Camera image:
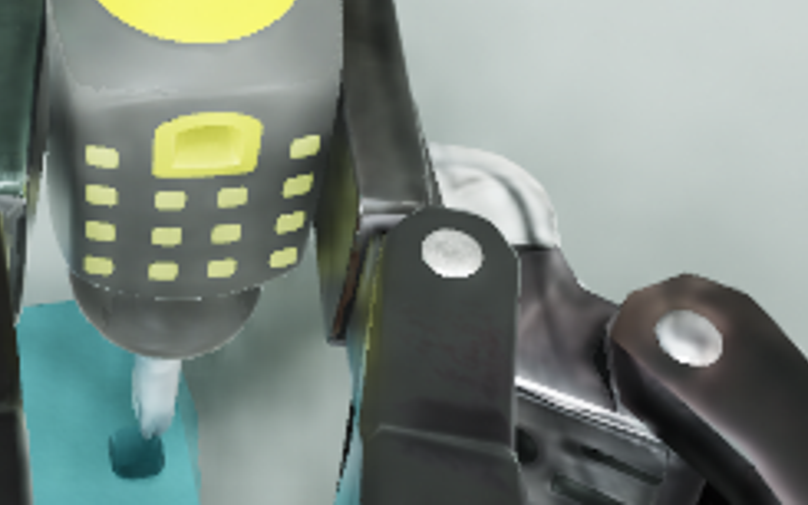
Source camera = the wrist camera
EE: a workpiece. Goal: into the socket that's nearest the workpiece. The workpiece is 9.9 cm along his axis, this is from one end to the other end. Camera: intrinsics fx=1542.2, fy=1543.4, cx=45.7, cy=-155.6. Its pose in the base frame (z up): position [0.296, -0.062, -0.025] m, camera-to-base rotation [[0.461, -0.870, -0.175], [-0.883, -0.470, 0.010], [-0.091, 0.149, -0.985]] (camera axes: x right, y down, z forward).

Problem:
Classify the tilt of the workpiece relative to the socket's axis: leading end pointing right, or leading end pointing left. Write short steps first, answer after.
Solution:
Leading end at (151, 431)
50 mm back along its center line: (168, 230)
If it were straight, that would be at (146, 223)
The difference has a component of 22.2 px right
At about 8.43 px/mm, that's 22.2 / 8.43 = 2.6 mm
Its back end leans asin(2.6 / 50) = 3° that way, so its leading end points left
Final answer: Left

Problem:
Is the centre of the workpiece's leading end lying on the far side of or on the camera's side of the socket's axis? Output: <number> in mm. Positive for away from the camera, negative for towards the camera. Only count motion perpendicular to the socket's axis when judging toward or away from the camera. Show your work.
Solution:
Leading end at (151, 431), socket at (136, 452)
Gap along the axis ≈ 1.9 mm
Pushed straight in, it lands at (151, 437)
Its miss has a component of 14.4 px away from the camera
Scale that way ≈ 6.78 px/mm
Offset = 14.4 / 6.78 = 2.1 mm
Final answer: 2.1

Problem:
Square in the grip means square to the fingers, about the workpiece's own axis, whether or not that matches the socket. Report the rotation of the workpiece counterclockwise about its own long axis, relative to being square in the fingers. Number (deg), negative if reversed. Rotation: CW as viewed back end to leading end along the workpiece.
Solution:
17

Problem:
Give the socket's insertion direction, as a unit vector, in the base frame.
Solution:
[-0.74, -0.39, -0.55]

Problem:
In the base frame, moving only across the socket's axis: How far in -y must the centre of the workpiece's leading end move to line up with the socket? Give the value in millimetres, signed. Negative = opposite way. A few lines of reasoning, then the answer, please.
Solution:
Move right ≈ -2.1 mm, along [0.50, -0.87, -0.04]
Move away from the camera ≈ -2.1 mm, along [0.46, 0.30, -0.84]
y: -2.1 × -0.87 + -2.1 × 0.3 = 1.2 mm
Final answer: -1.2

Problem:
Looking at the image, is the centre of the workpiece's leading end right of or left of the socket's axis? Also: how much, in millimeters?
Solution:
2.1 mm right

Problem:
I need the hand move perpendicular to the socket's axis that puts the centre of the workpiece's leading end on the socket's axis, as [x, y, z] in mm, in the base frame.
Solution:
[-2.0, 1.2, 1.9]

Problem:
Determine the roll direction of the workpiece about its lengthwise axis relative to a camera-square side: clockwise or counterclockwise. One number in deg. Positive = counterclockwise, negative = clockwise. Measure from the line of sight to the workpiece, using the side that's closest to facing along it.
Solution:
21

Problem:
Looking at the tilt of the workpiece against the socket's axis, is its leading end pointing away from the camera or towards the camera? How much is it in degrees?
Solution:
1 degree away

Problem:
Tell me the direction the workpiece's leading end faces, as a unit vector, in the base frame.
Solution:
[-0.76, -0.34, -0.56]

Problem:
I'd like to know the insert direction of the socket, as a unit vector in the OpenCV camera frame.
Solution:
[0.06, 0.75, 0.66]

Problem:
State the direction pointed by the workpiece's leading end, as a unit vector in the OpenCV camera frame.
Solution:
[0.00, 0.73, 0.68]

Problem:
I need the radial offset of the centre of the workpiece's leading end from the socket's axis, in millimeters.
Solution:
3.0
